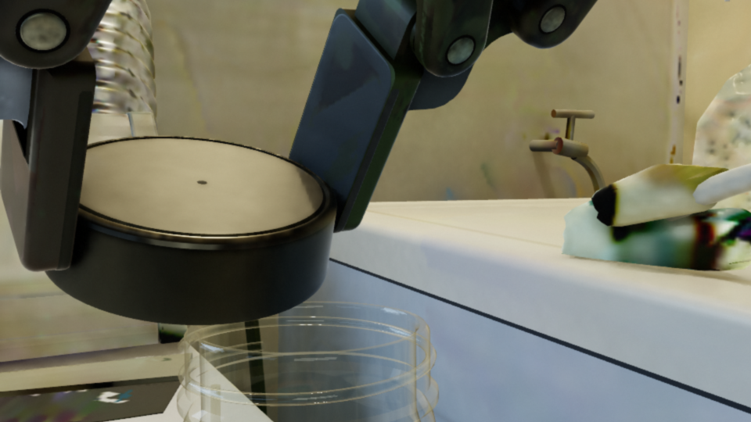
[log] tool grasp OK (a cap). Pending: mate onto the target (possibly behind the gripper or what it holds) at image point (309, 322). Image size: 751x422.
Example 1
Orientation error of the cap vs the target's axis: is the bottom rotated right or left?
left
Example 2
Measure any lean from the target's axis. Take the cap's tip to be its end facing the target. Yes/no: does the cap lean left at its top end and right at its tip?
no
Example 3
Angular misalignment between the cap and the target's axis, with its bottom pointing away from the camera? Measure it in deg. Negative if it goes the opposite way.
+19
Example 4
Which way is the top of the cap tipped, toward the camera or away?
toward
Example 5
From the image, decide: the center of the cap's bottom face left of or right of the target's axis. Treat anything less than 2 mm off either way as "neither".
left
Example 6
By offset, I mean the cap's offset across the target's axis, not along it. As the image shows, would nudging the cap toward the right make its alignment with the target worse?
No
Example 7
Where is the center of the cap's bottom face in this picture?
[191, 253]
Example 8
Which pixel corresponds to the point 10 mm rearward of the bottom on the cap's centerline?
[195, 203]
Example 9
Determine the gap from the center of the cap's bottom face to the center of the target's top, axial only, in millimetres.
13 mm
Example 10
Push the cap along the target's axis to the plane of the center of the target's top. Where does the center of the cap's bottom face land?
[191, 321]
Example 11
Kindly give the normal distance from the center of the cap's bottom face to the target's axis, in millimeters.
22 mm
